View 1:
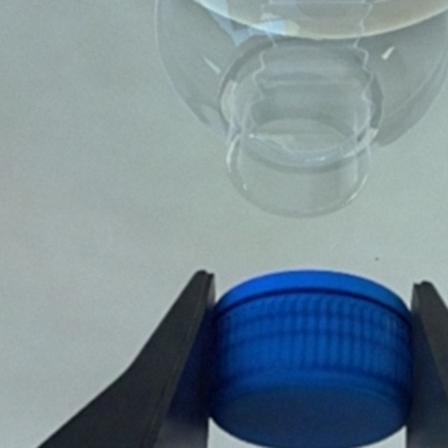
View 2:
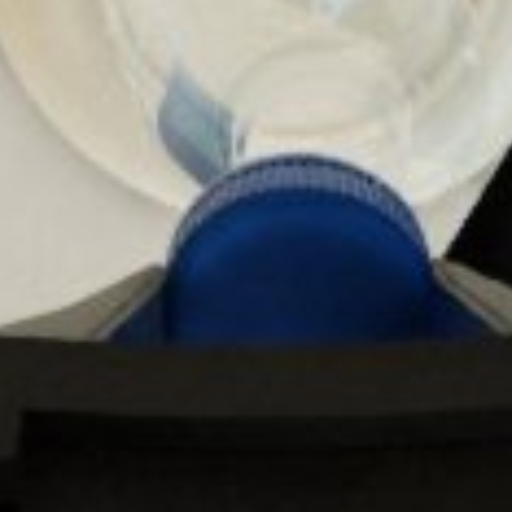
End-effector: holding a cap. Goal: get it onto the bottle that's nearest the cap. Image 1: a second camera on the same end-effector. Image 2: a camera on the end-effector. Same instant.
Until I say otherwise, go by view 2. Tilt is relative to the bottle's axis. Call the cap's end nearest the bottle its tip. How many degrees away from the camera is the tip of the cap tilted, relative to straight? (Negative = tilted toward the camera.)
8.3°
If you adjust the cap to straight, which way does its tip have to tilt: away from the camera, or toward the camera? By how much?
Toward the camera, 8.3 degrees
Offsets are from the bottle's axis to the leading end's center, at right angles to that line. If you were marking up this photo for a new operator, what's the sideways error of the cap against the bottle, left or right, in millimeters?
Left, 4 mm
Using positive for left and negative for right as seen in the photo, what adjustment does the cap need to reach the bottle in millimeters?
-4 mm
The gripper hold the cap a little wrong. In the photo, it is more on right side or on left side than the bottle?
Left side
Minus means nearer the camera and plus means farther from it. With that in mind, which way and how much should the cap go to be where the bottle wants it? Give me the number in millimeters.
+1 mm
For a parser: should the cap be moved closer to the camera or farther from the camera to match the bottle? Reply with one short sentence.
It should be moved farther from the camera.
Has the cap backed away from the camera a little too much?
No
